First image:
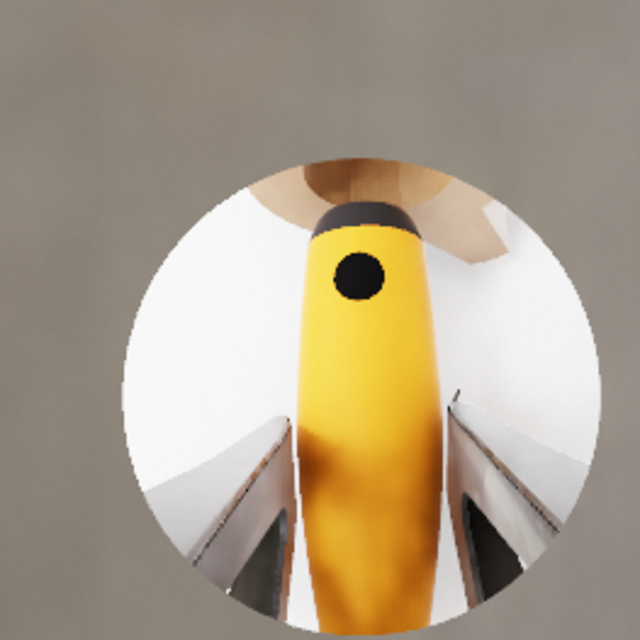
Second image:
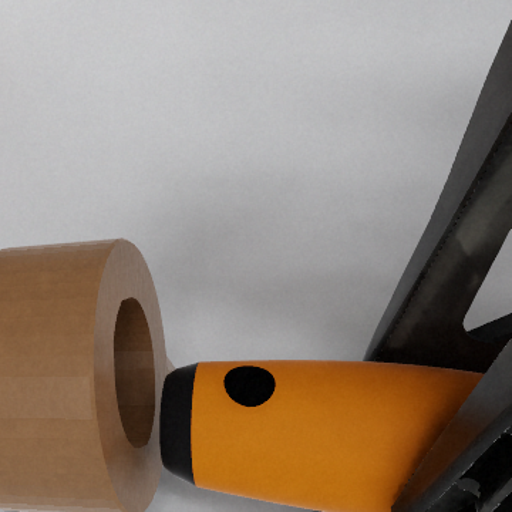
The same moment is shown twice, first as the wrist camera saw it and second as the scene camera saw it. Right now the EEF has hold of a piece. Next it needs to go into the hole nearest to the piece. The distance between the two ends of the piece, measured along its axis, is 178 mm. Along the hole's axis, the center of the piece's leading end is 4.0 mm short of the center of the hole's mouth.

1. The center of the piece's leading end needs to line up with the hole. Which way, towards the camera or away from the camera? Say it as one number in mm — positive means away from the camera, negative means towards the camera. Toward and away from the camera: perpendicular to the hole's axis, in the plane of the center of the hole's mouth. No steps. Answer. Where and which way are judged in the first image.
-9.9
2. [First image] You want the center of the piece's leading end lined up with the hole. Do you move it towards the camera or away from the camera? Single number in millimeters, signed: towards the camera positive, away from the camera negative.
9.9
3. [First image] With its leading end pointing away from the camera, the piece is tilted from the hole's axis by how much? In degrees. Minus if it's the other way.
-6
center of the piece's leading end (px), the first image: (364, 220)
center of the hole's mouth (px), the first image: (379, 170)
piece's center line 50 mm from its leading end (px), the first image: (370, 484)
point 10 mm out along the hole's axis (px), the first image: (381, 219)
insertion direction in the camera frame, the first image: [-0.02, -0.94, 0.33]
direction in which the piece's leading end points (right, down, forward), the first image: [-0.02, -0.97, 0.23]
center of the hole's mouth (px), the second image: (136, 370)
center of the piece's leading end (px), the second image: (165, 420)
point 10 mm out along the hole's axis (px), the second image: (188, 370)
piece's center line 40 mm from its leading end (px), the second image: (394, 439)
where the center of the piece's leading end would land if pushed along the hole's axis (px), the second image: (145, 419)
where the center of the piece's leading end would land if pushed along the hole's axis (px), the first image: (364, 202)
